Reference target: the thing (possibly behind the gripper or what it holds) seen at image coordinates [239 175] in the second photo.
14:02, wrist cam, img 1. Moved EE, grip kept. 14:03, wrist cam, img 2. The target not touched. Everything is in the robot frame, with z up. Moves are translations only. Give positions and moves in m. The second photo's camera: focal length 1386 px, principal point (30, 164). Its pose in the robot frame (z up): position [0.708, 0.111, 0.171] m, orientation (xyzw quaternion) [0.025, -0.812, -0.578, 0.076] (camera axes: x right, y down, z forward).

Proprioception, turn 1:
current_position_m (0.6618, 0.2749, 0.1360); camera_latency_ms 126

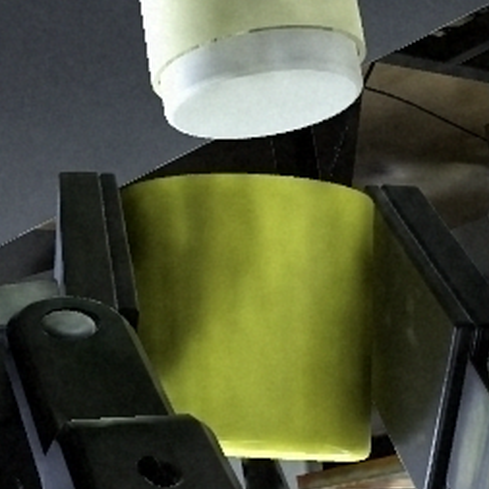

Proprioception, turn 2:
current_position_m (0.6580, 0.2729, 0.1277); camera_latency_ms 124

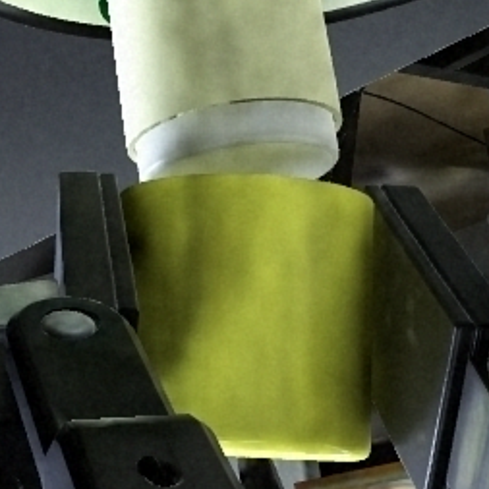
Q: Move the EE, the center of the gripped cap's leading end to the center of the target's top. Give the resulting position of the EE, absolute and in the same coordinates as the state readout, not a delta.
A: (0.6566, 0.2775, 0.1229)
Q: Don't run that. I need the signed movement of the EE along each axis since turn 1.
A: (-0.0038, -0.0020, -0.0083)
